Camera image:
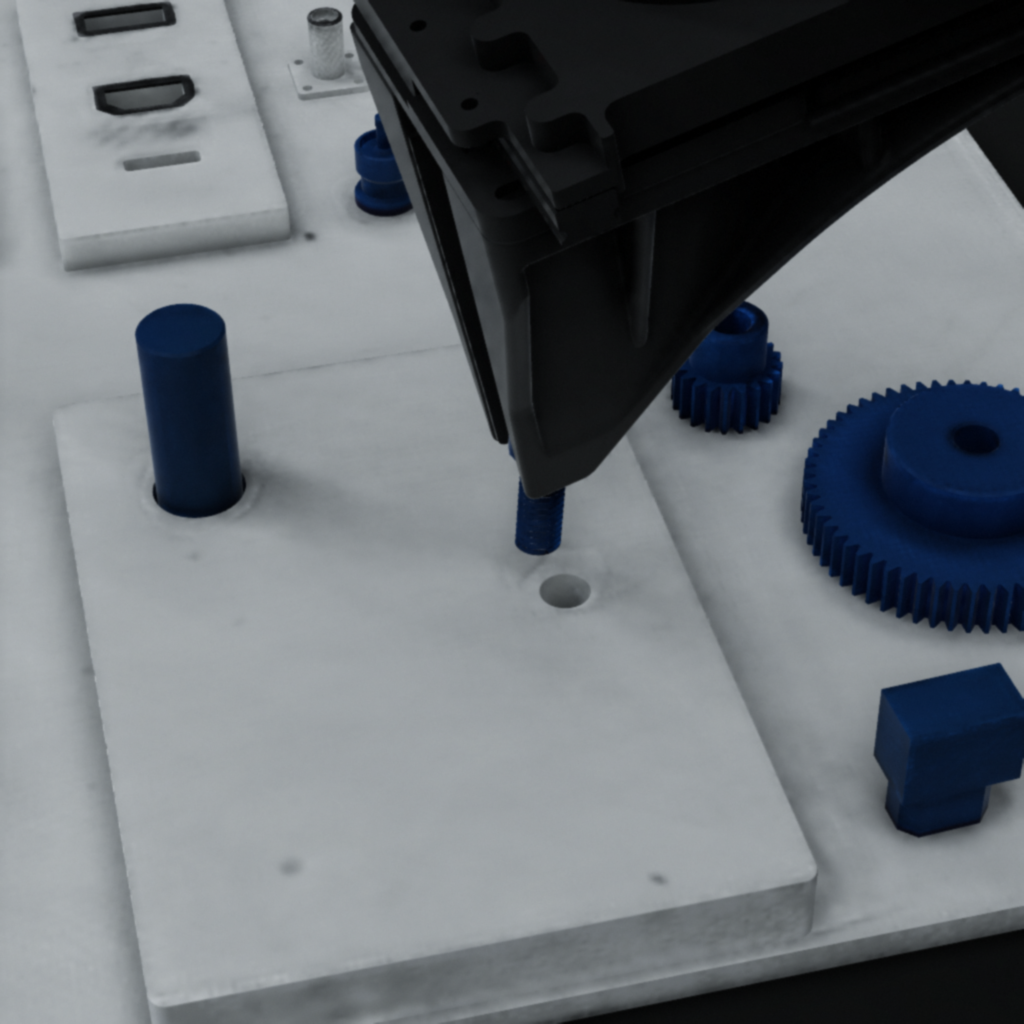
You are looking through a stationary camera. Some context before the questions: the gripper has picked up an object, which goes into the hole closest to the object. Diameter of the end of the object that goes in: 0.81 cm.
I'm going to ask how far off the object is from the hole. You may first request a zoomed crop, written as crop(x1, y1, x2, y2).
crop(470, 440, 640, 610)
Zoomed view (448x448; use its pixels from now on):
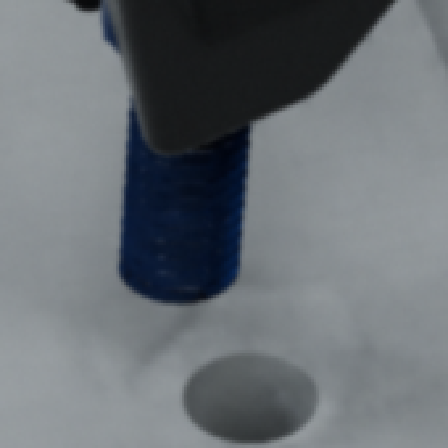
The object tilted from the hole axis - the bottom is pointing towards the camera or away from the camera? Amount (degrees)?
towards, 2°
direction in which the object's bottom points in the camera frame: [-0.05, 0.78, 0.62]
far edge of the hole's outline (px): (250,351)
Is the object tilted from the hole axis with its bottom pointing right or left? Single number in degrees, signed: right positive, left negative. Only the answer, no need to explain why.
-4
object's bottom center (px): (178,268)
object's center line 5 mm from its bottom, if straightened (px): (178,211)
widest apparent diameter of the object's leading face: 121 px
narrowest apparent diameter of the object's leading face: 76 px
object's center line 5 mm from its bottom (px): (183,210)
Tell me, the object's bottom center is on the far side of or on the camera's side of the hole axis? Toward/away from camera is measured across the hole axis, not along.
far side
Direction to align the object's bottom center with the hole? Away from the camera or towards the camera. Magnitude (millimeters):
towards, 5.3 mm
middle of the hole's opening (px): (250,396)
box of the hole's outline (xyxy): [184, 352, 317, 441]
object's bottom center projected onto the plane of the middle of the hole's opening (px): (179,343)
